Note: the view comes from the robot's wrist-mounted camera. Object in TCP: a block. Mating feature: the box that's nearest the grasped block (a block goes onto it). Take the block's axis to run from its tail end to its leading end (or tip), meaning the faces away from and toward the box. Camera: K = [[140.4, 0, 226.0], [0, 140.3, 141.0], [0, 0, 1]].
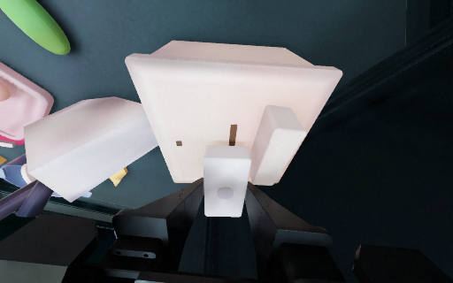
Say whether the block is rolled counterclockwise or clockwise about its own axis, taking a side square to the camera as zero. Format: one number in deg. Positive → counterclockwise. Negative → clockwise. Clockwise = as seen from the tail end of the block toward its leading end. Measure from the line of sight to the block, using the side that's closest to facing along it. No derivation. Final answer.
-4.0

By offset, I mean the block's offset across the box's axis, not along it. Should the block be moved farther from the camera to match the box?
No

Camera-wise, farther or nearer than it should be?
Farther

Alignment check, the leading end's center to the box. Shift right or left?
Right

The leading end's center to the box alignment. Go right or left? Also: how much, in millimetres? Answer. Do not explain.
8 mm right

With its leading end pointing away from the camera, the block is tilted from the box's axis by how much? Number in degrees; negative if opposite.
13.5

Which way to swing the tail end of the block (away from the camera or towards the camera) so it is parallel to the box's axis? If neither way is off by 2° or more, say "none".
Away

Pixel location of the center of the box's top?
(230, 145)

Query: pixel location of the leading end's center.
(224, 176)

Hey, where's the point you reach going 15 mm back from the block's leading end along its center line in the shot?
(225, 186)

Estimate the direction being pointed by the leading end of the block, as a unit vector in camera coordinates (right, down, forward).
[-0.03, -0.50, 0.86]

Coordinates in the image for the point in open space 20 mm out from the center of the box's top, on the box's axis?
(231, 160)

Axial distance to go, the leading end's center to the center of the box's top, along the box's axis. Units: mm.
20 mm

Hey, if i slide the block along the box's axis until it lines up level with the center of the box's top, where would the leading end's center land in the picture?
(224, 161)
